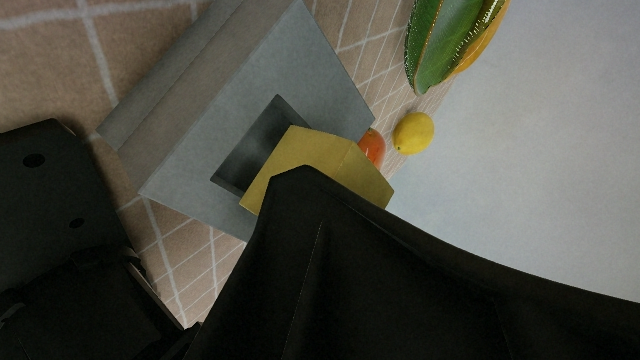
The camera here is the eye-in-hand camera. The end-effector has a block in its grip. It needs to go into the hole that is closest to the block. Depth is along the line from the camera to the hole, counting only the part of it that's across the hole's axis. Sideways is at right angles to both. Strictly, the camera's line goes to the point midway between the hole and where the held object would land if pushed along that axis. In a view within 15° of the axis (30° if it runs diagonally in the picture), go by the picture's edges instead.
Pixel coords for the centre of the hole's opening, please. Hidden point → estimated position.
(278, 162)
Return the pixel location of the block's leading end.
(292, 183)
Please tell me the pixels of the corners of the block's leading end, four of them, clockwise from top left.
(290, 122), (334, 168), (294, 236), (237, 202)
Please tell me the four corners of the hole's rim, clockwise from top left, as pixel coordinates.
(278, 91), (331, 150), (277, 220), (208, 179)
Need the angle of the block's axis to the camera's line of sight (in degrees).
43 deg
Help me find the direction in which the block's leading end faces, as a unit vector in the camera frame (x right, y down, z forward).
[-0.69, -0.27, 0.67]
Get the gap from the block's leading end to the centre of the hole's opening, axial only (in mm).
5.2 mm
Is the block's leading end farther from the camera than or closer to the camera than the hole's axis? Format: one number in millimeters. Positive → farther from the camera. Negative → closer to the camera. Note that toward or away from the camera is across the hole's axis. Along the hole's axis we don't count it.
8.0
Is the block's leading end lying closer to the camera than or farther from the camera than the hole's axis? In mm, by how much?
Farther, 8.0 mm
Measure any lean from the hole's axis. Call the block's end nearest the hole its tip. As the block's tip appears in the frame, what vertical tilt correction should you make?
Tip tilted up
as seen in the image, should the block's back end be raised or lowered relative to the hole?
it should be lowered.
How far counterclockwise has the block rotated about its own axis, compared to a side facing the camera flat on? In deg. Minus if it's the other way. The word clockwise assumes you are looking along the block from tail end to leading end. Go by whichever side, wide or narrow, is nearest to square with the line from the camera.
-11
